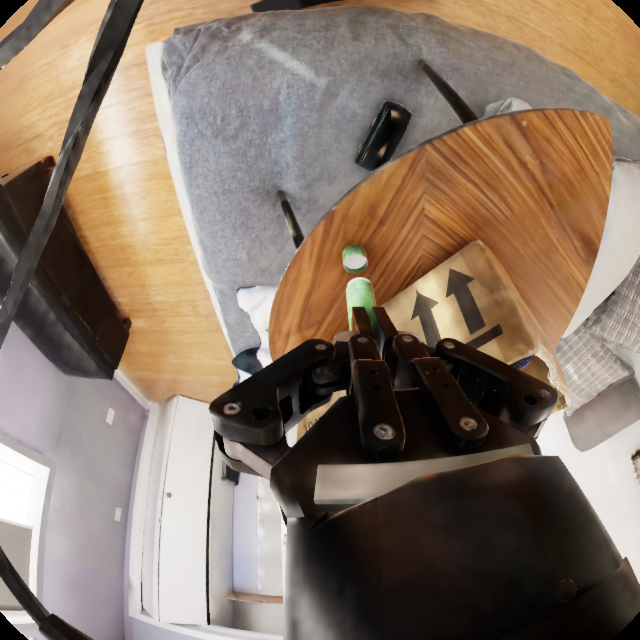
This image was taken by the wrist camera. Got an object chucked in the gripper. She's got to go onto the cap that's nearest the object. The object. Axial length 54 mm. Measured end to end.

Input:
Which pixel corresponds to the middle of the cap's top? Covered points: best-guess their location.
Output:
[355, 260]
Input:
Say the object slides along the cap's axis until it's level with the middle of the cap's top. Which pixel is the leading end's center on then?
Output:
[354, 258]
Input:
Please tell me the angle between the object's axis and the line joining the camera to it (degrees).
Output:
44°
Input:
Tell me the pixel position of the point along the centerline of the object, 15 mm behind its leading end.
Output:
[361, 301]
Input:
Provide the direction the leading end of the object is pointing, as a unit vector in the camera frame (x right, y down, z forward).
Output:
[-0.02, -0.77, 0.64]
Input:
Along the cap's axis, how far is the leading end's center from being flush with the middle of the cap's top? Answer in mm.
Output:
29 mm
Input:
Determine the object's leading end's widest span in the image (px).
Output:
24 px
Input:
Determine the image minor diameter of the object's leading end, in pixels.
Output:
17 px
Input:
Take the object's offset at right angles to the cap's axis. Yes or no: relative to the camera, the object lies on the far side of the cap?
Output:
No
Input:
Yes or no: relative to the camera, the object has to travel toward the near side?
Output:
No
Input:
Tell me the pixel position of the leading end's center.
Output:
[358, 285]
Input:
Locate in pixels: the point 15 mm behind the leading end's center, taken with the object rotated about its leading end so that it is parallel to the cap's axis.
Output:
[361, 301]
